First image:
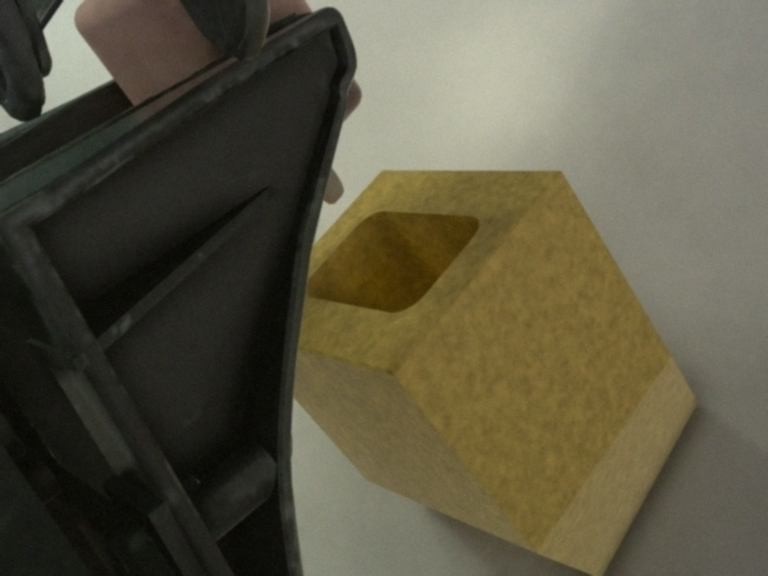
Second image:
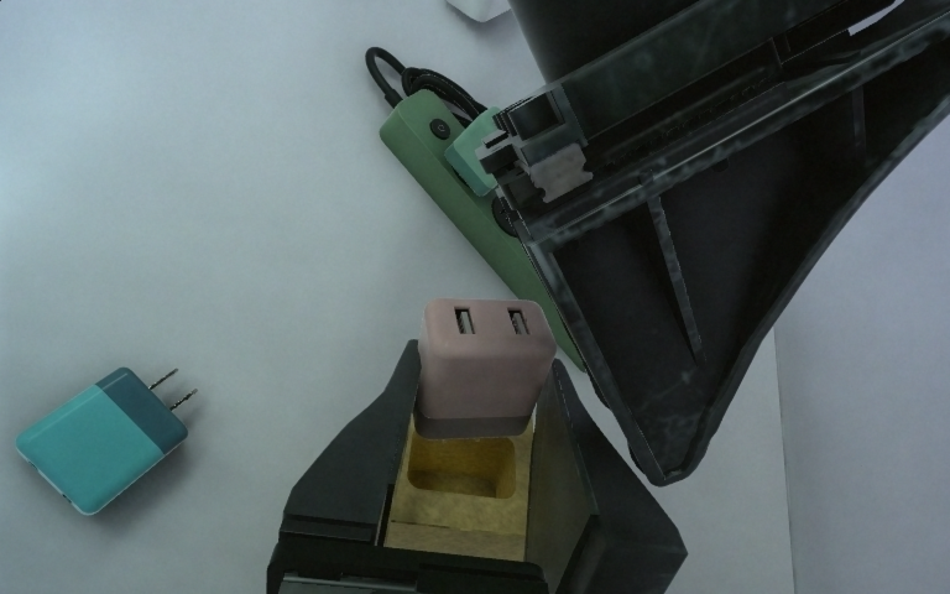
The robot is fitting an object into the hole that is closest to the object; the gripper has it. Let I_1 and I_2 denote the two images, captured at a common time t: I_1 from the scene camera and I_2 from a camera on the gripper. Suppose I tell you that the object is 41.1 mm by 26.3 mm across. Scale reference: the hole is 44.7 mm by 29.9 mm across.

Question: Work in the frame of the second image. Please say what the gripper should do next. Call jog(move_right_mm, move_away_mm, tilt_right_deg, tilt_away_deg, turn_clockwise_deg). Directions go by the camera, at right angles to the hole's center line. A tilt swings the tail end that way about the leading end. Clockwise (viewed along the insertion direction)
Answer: jog(4.0, 4.0, 1, -3, 11)
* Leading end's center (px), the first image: (318, 202)
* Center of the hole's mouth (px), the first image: (387, 257)
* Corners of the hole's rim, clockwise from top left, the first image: (370, 210), (489, 217), (407, 315), (294, 294)
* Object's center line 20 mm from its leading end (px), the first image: (268, 129)
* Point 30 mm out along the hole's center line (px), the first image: (313, 158)
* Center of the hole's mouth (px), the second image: (463, 460)
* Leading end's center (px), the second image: (459, 438)
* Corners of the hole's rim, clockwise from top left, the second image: (413, 423), (514, 436), (516, 500), (405, 487)
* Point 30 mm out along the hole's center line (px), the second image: (477, 417)
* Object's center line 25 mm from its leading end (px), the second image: (471, 395)
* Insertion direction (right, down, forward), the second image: [-0.19, 0.74, 0.65]
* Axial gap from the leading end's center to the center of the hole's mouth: 19.8 mm
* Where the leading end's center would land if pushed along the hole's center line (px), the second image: (451, 465)
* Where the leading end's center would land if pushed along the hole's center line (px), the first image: (366, 265)
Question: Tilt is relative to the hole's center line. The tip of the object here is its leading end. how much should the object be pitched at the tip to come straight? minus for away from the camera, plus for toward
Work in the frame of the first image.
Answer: -2°
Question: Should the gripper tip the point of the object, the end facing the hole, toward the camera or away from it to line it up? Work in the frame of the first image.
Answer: Away from it
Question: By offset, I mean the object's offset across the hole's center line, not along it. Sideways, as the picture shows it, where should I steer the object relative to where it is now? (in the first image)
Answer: Further right
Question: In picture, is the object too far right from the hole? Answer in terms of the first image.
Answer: No
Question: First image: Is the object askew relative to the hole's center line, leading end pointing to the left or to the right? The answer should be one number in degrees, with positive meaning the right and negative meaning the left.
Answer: -2
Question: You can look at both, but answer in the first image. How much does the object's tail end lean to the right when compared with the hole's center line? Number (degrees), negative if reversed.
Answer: +2
